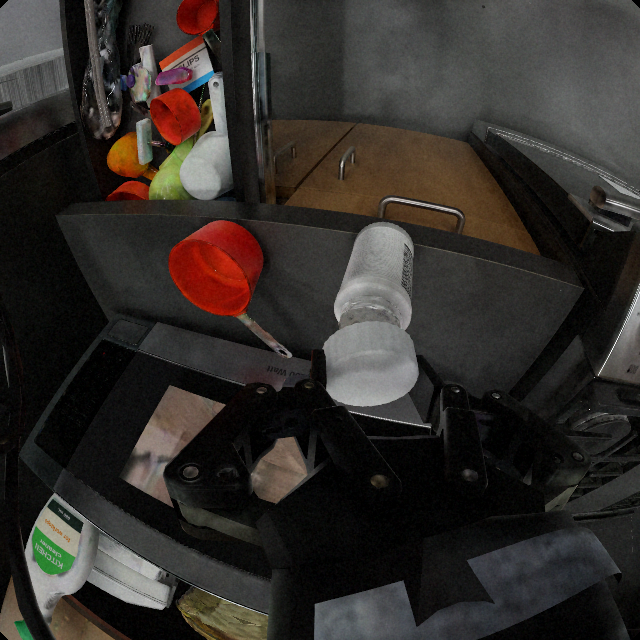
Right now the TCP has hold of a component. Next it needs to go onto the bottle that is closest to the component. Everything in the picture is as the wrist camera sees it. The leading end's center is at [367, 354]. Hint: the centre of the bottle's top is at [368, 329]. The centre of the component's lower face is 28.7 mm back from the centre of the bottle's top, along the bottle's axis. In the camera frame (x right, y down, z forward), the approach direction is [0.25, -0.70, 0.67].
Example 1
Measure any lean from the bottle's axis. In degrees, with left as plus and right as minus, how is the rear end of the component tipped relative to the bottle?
-14°

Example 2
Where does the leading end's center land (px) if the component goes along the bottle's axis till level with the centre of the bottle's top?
[374, 317]

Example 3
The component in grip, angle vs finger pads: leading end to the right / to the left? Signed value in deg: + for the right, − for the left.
-1

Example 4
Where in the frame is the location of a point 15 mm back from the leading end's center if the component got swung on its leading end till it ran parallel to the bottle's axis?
[363, 376]

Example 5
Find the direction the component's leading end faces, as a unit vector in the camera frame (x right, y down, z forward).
[0.01, -0.70, 0.72]

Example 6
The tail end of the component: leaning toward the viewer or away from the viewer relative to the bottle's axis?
Toward

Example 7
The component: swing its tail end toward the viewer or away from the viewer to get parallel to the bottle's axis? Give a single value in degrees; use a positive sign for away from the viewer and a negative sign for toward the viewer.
2

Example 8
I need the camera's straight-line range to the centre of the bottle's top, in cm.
19.8 cm

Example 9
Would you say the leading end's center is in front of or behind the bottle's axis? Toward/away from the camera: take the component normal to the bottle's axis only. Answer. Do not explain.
In front

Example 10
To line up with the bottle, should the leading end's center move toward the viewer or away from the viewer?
Away

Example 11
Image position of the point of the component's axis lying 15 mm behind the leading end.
[370, 376]
